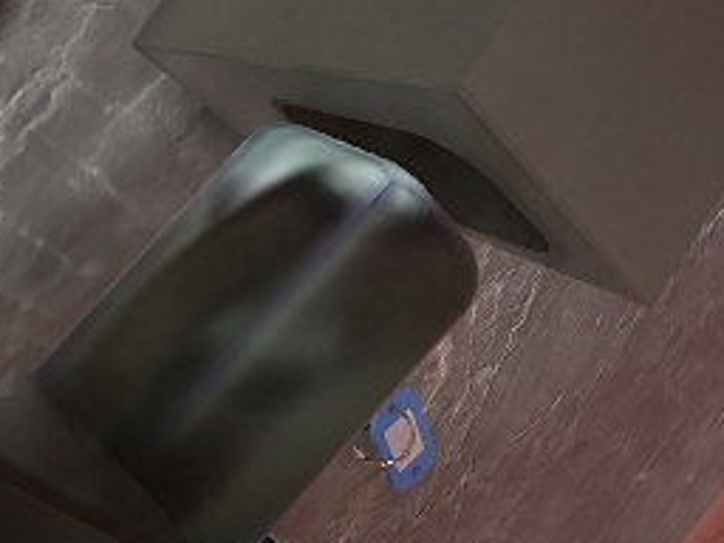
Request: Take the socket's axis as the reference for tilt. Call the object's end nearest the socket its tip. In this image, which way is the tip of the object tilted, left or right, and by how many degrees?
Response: Right, 9 degrees
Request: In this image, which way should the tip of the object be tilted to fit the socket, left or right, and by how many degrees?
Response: Left, 9 degrees
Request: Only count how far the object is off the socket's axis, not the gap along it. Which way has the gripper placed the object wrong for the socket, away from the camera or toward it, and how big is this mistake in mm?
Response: Toward the camera, 9.1 mm.
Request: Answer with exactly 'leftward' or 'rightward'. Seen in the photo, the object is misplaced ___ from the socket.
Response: leftward
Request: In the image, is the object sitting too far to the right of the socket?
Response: No
